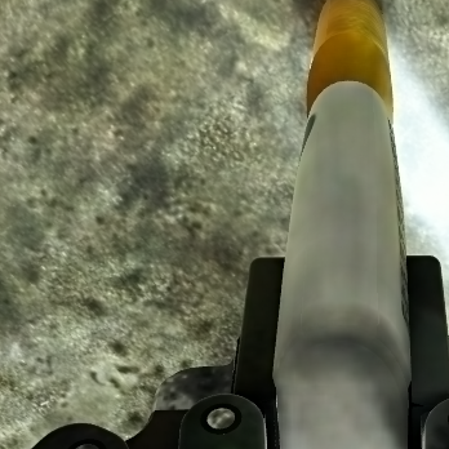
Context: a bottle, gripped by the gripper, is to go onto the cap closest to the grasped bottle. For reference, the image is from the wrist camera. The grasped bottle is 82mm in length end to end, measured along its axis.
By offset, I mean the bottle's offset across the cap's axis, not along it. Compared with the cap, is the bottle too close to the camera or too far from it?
Too far
